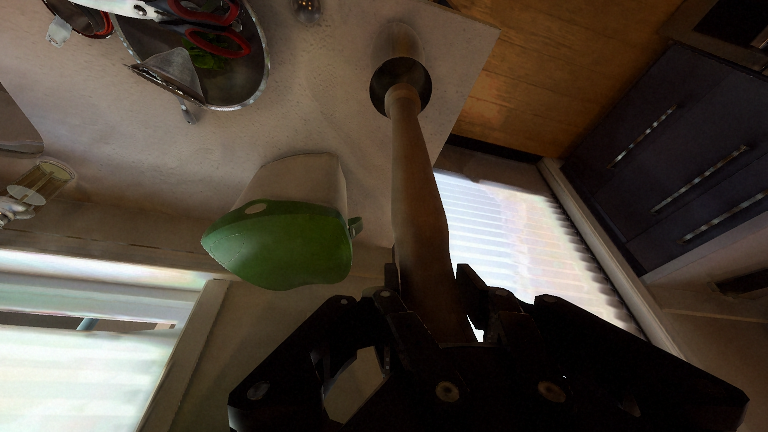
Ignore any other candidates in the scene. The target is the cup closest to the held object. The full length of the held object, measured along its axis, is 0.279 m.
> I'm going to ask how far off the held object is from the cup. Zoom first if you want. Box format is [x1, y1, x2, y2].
[290, 0, 510, 220]
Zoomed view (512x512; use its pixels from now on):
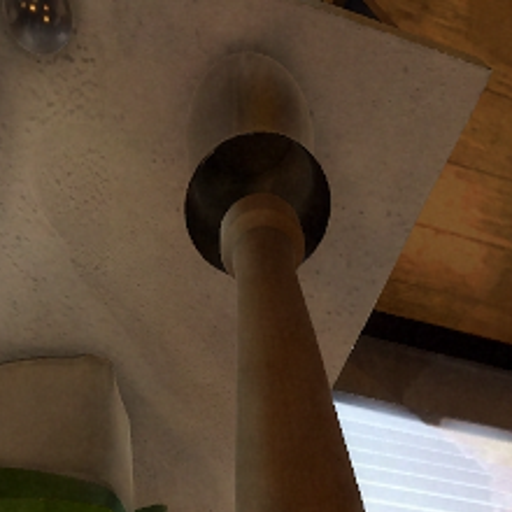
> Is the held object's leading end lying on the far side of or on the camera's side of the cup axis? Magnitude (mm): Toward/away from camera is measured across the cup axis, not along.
camera's side, 7 mm
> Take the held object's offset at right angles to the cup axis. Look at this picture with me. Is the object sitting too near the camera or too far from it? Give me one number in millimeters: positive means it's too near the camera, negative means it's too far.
+7 mm
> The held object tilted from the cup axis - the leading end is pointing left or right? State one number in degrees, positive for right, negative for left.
0
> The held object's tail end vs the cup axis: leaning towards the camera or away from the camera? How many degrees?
away, 1°
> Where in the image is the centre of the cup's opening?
(258, 211)
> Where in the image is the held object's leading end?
(259, 232)
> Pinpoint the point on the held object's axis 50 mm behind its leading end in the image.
(266, 284)
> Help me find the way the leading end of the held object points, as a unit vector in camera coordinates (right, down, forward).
[-0.02, -0.75, 0.66]
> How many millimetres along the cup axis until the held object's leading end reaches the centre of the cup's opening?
Hard to tell from this far: about 36 to 75 mm. A closer look would help.
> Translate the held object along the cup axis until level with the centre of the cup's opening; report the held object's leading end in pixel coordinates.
(255, 198)
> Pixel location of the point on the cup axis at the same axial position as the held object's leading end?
(262, 246)
